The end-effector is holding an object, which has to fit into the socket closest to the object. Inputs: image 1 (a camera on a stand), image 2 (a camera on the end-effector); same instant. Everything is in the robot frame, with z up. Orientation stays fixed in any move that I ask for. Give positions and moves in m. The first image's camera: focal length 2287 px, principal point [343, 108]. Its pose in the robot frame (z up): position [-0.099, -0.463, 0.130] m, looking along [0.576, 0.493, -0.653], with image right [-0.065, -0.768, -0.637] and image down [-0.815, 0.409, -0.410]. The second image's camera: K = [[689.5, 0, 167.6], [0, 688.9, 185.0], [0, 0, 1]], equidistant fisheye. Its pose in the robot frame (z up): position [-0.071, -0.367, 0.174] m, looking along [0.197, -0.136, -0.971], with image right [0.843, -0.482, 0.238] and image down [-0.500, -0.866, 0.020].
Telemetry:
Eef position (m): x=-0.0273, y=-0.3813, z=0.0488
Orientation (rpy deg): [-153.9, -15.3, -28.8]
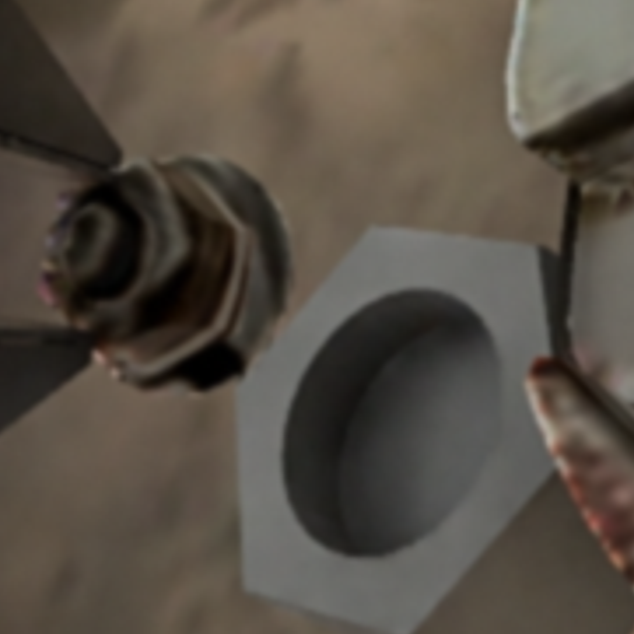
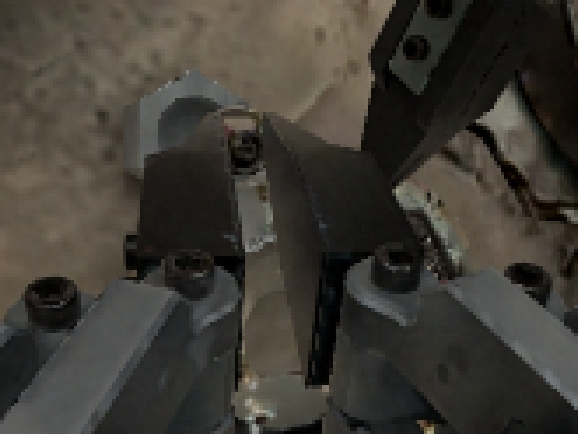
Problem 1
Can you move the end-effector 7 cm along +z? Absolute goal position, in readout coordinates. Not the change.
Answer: x=-0.0273, y=-0.3813, z=0.1188

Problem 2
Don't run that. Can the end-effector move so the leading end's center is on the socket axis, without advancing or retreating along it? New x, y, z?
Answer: x=-0.0278, y=-0.3786, z=0.0488
